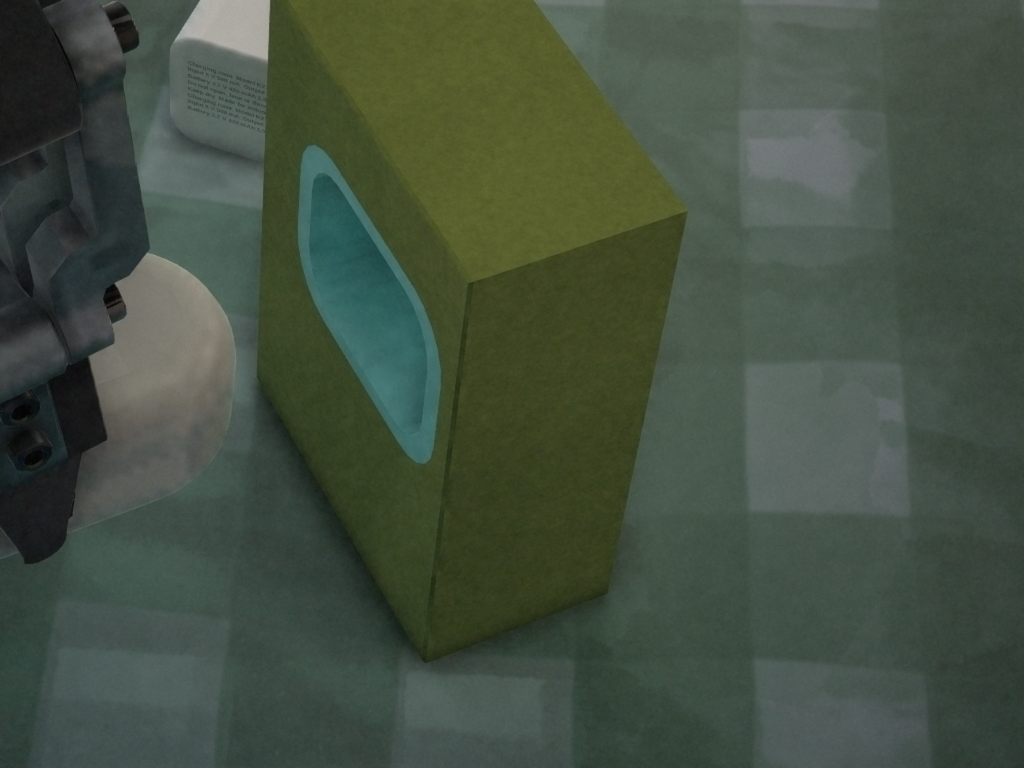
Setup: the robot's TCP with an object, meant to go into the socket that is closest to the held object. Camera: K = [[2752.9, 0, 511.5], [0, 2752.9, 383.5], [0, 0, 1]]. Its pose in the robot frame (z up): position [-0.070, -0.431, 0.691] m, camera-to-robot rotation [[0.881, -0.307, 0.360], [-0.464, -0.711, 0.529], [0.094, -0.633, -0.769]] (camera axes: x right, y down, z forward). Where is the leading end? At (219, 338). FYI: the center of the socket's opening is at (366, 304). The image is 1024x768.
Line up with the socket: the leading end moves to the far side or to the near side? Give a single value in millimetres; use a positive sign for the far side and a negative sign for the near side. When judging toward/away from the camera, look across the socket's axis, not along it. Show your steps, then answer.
Leading end at (219, 338), socket at (366, 304)
Gap along the axis ≈ 33.3 mm
Pushed straight in, it lands at (418, 272)
Its miss has a component of 59.8 px to the near side
Scale that way ≈ 2.09 px/mm
Offset = 59.8 / 2.09 = 28.6 mm
=> 28.6
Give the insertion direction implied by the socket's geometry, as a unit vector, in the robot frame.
[1.00, 0.00, 0.00]
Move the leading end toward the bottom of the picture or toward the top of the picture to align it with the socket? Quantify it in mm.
Down, 2.1 mm
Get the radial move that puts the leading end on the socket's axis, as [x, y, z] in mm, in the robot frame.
[0.0, 15.6, -24.0]
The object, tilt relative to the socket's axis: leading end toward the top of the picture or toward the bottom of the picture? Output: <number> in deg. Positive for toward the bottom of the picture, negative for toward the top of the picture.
-1
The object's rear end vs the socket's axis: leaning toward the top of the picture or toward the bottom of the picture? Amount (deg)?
Down, 1°
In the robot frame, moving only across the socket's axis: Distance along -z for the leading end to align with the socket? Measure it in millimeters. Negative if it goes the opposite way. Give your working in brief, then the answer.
Move toward the bottom of the picture ≈ 2.1 mm, along [0.00, -0.79, -0.61]
Move to the far side ≈ 28.6 mm, along [0.00, 0.61, -0.79]
z: 2.1 × -0.61 + 28.6 × -0.79 = -23.9 mm
=> 23.9
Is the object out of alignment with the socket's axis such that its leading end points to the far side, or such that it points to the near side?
Far side
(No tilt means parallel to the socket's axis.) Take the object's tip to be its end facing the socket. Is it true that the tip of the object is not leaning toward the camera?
Yes
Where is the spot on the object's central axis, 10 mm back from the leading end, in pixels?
(159, 359)
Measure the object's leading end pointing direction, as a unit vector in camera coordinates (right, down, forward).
[0.84, -0.32, 0.43]
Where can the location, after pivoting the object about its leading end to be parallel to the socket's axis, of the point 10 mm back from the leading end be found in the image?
(157, 358)
